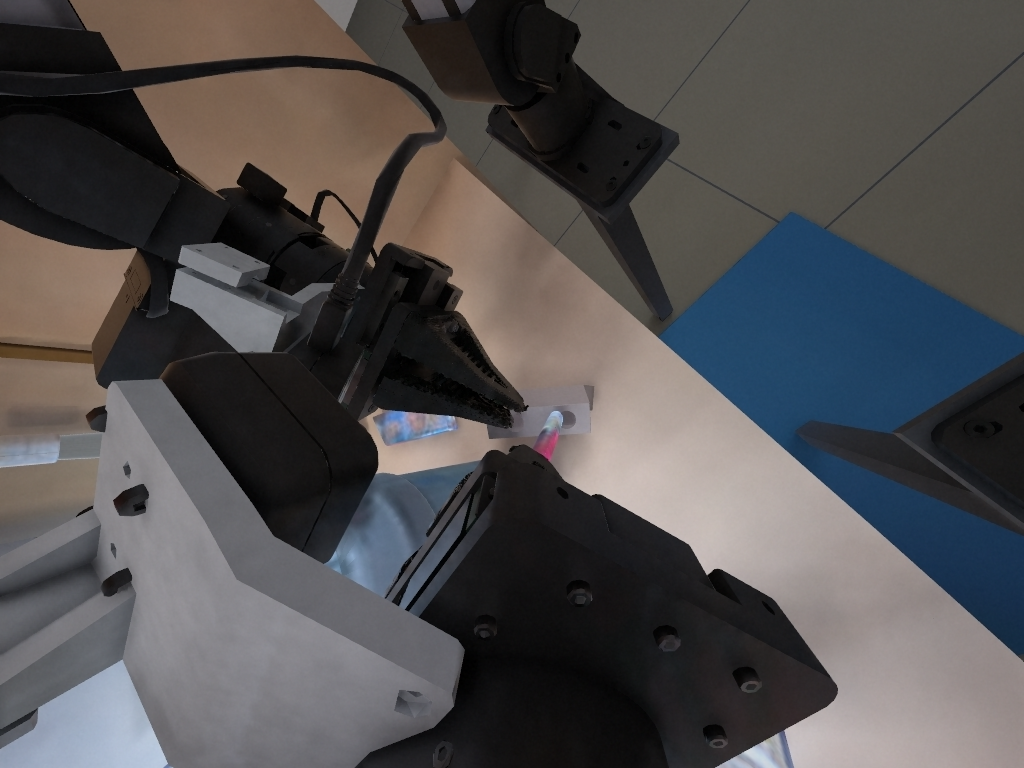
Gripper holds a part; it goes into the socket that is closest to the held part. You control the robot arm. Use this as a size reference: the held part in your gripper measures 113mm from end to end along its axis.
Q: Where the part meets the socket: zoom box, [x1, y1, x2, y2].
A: [510, 360, 610, 460]
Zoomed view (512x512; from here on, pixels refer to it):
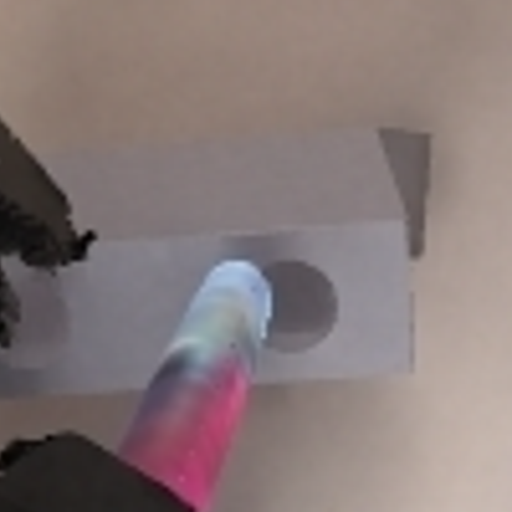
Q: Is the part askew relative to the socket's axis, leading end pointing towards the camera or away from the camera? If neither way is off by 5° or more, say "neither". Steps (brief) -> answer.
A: Leading end at (246, 275)
50 mm back along its center line: (194, 401)
If it were straight, that would be at (261, 446)
The difference has a component of 46.8 px towards the camera
At about 7.41 px/mm, that's 46.8 / 7.41 = 6.3 mm
Its back end leans asin(6.3 / 50) = 7° that way, so its leading end points away from the camera
Answer: away
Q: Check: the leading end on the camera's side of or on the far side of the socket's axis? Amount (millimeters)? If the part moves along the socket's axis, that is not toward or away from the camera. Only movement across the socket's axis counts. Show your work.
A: Leading end at (246, 275), socket at (289, 307)
Gap along the axis ≈ 0.7 mm
Pushed straight in, it lands at (246, 273)
Its miss has a component of 38.1 px towards the camera
Scale that way ≈ 6.09 px/mm
Offset = 38.1 / 6.09 = 6.3 mm
Answer: 6.3 mm to the camera's side
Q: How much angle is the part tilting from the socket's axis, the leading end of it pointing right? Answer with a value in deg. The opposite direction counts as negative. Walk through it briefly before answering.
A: Leading end at (246, 275)
50 mm back along its center line: (194, 401)
If it were straight, that would be at (261, 446)
The difference has a component of 61.1 px left
At about 8.38 px/mm, that's 61.1 / 8.38 = 7.3 mm
Its back end leans asin(7.3 / 50) = 8° that way, so its leading end points right
Answer: 8
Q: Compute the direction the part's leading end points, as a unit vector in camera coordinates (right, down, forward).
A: [0.26, -0.21, 0.94]
